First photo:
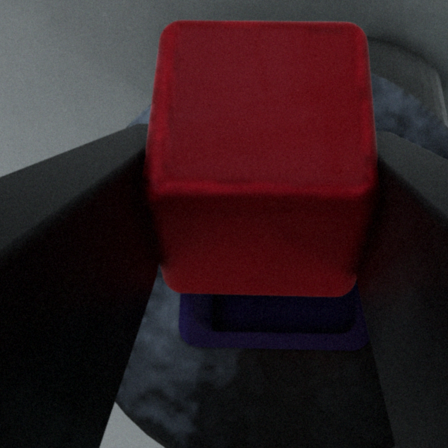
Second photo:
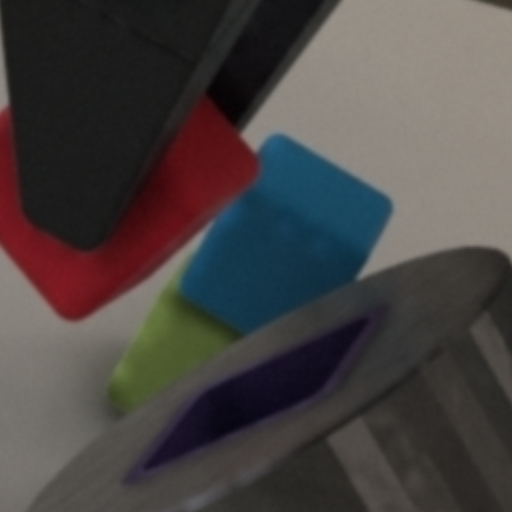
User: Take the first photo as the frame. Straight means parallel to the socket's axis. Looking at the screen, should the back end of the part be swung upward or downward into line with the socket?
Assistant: downward

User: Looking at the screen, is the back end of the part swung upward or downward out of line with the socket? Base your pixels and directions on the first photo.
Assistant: upward

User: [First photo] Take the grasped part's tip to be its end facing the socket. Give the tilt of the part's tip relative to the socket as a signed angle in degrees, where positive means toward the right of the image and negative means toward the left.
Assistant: -8°
